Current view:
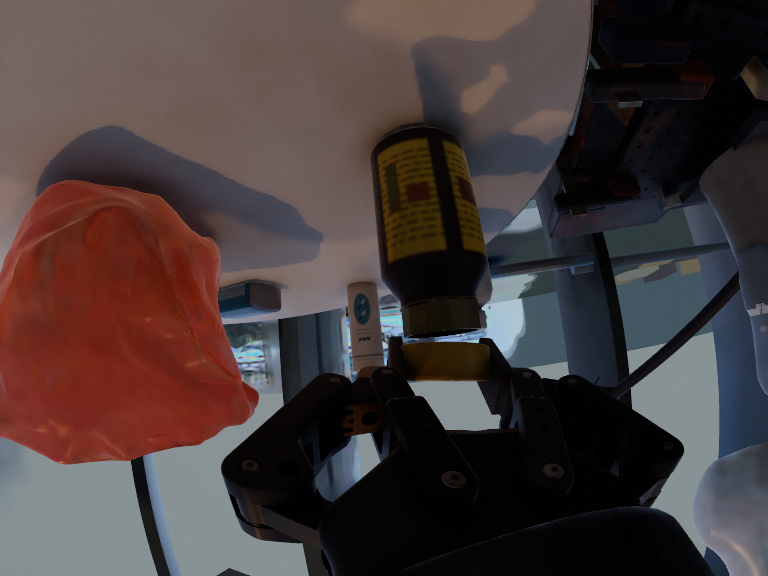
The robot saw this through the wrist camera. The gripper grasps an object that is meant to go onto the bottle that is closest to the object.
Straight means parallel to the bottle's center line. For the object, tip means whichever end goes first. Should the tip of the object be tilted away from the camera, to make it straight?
No

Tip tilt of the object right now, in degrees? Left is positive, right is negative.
-7°

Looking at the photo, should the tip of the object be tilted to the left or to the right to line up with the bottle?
To the left.

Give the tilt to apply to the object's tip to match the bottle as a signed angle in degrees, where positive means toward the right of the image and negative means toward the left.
-7°
